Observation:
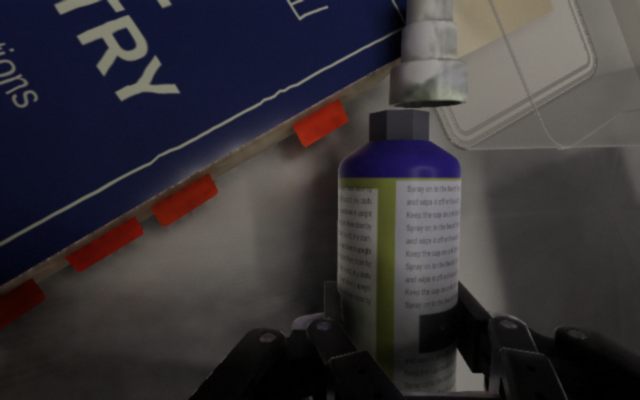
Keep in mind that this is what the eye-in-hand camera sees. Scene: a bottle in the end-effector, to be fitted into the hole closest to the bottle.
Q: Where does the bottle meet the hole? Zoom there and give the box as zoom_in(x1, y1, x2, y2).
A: zoom_in(260, 10, 520, 270)
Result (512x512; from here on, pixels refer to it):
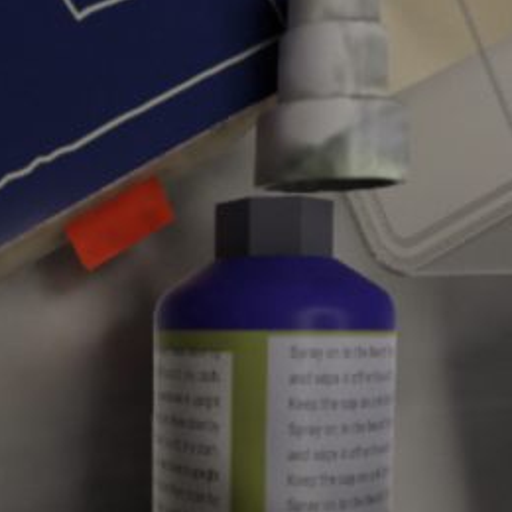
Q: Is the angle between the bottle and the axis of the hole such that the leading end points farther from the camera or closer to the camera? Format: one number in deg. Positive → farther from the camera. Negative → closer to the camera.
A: +6
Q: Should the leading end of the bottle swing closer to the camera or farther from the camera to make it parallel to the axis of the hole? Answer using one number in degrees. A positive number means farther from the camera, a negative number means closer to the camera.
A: -6
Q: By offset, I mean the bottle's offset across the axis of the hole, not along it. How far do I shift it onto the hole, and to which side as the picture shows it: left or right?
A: 11 mm to the right
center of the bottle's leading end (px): (272, 206)
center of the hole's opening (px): (328, 185)
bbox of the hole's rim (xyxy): [263, 178, 397, 191]
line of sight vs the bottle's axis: 80°
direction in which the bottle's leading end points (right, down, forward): [0.00, -1.00, -0.06]
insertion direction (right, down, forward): [-0.02, -0.99, -0.17]
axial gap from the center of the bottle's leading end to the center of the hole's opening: 4 mm
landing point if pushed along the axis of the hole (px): (272, 187)
